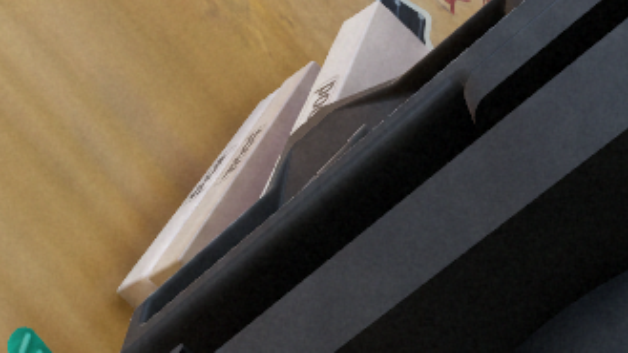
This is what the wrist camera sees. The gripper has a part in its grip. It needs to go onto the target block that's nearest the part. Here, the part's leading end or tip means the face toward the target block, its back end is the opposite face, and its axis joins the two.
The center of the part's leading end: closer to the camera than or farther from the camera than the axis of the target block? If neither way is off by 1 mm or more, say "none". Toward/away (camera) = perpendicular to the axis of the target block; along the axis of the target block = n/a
none
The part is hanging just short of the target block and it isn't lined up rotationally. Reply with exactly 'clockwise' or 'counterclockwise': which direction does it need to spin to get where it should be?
clockwise
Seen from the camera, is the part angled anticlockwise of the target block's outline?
Yes
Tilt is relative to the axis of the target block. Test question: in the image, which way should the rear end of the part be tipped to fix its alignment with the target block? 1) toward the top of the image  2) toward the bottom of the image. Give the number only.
1
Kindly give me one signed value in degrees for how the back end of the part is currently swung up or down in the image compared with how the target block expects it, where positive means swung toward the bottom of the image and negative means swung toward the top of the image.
+4°
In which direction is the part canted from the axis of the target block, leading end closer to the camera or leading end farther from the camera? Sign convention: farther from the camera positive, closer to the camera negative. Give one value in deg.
1
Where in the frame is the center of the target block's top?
[291, 176]
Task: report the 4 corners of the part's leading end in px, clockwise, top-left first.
[342, 22], [403, 80], [317, 328], [229, 259]
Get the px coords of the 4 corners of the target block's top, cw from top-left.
[313, 57], [373, 117], [260, 337], [175, 259]
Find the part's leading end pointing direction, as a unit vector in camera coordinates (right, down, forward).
[-0.64, 0.44, 0.63]
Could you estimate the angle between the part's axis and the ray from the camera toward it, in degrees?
46 degrees
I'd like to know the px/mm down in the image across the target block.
4.0
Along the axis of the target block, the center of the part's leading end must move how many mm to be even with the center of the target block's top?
16 mm
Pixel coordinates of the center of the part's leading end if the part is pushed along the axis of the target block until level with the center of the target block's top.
[291, 178]
